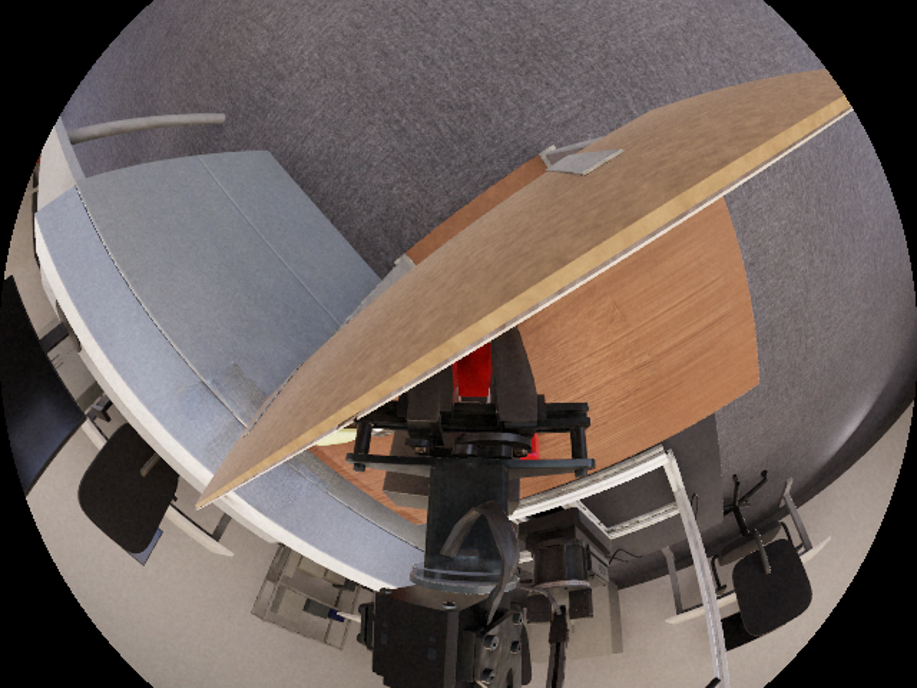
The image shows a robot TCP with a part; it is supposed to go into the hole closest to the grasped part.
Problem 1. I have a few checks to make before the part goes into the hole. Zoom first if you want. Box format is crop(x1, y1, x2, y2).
crop(410, 300, 560, 450)
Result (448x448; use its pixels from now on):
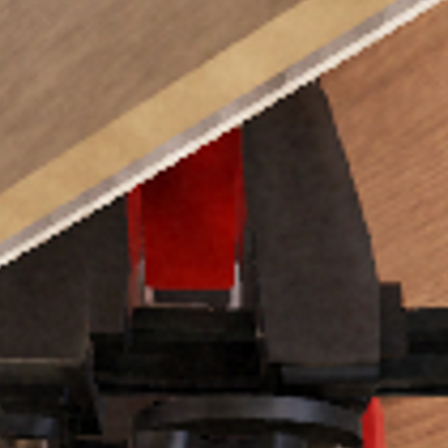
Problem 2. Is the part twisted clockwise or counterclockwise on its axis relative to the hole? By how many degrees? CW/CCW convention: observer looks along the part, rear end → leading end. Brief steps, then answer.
Across its leading end, its midline runs from (146, 272) to (233, 272)
Matched to the hole, that would run from (146, 270) to (233, 274)
So it's rolled about 3° counterclockwise
=> counterclockwise, 3°
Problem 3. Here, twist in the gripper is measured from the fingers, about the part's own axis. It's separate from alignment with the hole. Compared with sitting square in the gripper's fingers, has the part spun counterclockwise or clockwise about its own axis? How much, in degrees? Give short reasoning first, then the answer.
Across its leading end, its midline runs from (146, 272) to (233, 272)
Square in the fingers, that would run from (146, 271) to (233, 272)
So it's rolled about 0°
=> 0°
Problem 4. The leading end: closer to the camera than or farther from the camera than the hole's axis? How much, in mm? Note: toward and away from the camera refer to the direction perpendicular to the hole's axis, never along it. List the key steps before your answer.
Leading end at (190, 272), hole at (189, 284)
Gap along the axis ≈ 11.0 mm
Pushed straight in, it lands at (190, 302)
Its miss has a component of 17.7 px closer to the camera
Scale that way ≈ 4.22 px/mm
Offset = 17.7 / 4.22 = 4.2 mm
=> closer, 4.2 mm
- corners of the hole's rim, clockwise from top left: (148, 263), (233, 267), (232, 306), (144, 301)
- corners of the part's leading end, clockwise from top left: (147, 254), (233, 254), (234, 290), (145, 290)
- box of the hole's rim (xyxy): [144, 263, 233, 306]
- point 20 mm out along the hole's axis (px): (189, 227)
